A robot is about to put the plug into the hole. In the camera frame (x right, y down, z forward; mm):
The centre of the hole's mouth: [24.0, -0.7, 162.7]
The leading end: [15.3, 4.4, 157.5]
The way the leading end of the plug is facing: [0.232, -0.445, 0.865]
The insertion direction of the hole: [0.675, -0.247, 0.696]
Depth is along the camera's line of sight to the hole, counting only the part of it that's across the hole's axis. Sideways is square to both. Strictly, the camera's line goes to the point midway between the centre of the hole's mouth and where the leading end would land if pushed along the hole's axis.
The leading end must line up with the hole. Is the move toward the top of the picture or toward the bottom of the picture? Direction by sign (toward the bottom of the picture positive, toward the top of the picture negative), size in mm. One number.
-1.5
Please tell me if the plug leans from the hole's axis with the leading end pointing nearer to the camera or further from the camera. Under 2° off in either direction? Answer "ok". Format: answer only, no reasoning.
Further
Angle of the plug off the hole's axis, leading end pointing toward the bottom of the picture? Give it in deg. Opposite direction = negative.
-22
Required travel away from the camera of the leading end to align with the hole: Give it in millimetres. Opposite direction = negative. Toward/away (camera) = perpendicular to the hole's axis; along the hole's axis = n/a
-3.3
